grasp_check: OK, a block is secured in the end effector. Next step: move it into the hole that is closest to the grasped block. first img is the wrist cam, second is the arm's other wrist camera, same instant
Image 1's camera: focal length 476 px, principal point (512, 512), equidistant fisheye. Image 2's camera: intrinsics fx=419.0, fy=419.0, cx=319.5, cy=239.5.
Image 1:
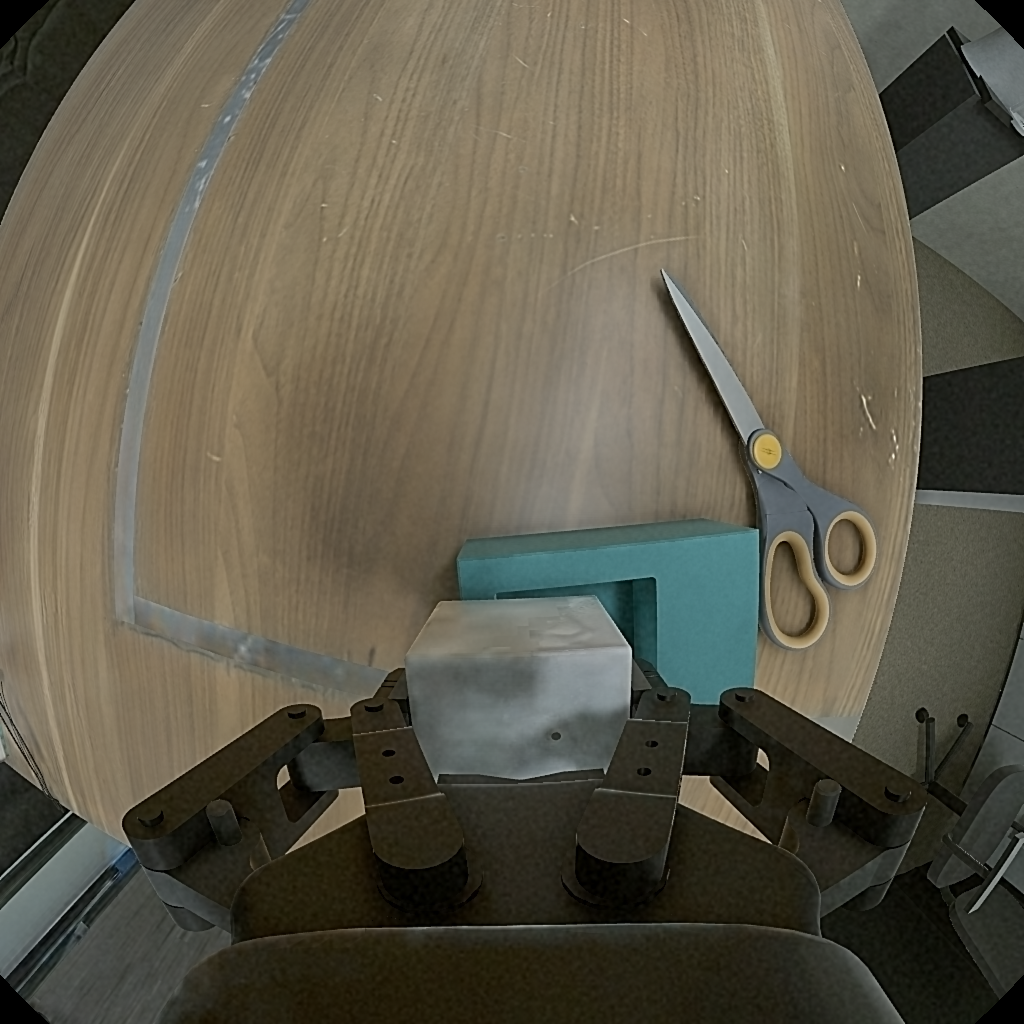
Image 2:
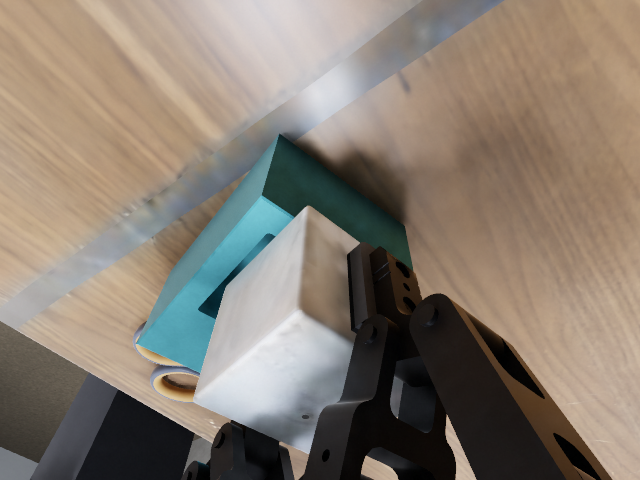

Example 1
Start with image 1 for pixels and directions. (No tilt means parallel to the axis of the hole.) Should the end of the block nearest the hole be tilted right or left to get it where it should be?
left

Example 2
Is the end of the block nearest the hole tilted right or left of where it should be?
right

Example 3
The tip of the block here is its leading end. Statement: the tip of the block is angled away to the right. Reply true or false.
true

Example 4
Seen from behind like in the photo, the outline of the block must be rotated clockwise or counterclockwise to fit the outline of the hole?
counterclockwise

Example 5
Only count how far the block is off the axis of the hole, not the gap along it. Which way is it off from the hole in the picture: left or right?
Left
